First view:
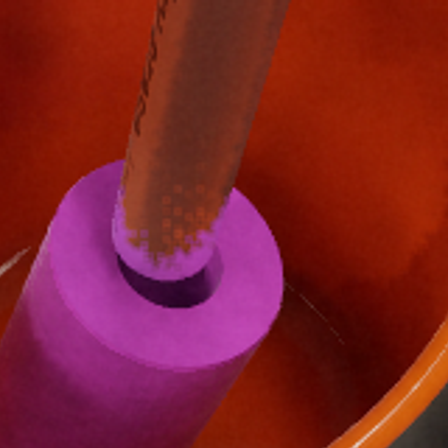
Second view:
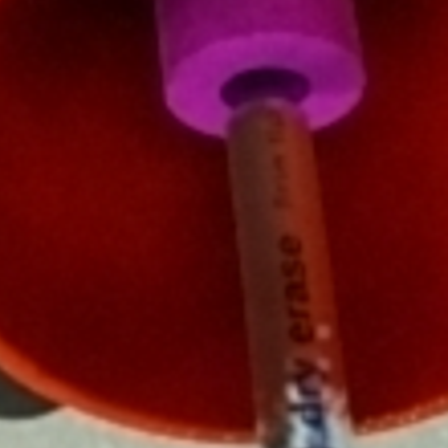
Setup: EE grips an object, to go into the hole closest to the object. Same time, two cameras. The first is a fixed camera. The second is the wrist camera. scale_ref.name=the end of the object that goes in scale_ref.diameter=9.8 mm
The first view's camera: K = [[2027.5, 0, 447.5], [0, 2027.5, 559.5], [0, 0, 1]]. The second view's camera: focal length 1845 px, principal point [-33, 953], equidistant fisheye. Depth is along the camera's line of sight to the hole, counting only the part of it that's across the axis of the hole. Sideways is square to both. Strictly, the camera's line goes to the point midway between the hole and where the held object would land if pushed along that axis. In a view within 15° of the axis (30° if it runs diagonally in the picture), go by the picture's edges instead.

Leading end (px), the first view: [162, 238]
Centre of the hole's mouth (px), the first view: [170, 260]
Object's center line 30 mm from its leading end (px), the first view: [207, 61]
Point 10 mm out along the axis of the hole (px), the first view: [198, 207]
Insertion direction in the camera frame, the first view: [-0.38, 0.36, 0.85]
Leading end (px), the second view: [266, 120]
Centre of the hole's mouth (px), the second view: [265, 91]
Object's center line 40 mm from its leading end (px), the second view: [303, 416]
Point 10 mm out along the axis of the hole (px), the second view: [274, 163]
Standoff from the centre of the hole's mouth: 6 mm
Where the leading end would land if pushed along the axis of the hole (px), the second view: [261, 80]
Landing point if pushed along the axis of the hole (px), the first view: [147, 266]
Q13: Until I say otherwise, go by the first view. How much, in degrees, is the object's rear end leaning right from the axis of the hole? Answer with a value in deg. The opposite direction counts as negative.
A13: -6
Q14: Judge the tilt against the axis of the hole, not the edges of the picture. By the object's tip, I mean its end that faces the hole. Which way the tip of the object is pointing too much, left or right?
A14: It points too much to the right.
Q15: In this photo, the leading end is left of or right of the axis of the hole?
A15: Left
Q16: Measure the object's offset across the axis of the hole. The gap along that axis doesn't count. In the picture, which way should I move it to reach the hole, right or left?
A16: right
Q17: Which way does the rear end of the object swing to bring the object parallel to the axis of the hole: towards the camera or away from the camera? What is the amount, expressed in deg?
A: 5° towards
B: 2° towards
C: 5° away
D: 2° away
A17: C
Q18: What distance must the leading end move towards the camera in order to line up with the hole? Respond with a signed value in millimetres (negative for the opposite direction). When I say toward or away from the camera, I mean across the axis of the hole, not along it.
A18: -2
